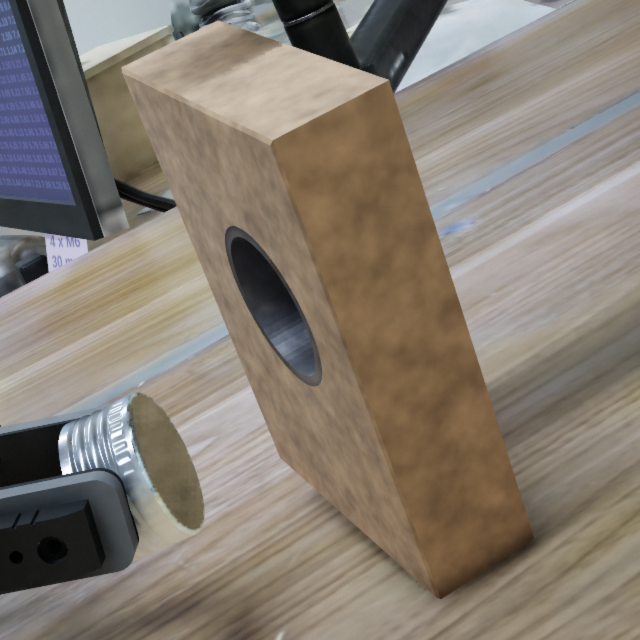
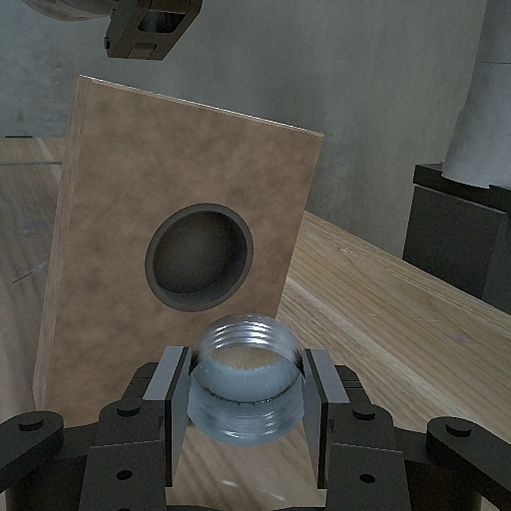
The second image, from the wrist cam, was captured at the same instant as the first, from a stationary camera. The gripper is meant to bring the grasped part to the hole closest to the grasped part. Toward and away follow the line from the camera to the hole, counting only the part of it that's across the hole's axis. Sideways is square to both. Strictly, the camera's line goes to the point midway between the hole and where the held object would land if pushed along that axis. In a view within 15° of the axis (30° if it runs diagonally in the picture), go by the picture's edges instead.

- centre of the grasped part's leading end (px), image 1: [169, 461]
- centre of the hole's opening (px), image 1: [272, 307]
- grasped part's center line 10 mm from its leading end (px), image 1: [131, 478]
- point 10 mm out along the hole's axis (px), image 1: [235, 327]
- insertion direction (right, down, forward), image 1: [0.84, -0.47, 0.28]
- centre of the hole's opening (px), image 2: [201, 259]
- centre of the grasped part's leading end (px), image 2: [246, 359]
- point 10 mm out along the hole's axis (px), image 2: [212, 269]
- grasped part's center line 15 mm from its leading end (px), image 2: [246, 390]
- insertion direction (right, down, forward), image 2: [-0.46, -0.34, 0.82]
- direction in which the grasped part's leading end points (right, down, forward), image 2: [-0.01, -0.41, 0.91]
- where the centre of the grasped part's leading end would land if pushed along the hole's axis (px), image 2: [202, 309]
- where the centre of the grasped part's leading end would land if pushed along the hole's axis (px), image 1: [307, 381]

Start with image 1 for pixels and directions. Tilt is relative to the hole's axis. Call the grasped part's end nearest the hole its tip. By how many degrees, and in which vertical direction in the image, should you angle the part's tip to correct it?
5° up

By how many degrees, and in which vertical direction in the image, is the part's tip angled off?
5° down

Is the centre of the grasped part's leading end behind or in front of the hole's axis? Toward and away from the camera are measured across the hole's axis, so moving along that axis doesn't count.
behind

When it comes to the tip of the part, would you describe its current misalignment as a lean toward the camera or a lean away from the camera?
Toward

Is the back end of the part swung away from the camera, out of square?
Yes

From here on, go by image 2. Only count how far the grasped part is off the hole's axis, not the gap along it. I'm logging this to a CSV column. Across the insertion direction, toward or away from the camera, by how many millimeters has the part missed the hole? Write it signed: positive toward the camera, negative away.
-15.7

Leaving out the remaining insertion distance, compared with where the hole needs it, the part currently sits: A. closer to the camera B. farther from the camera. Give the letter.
B
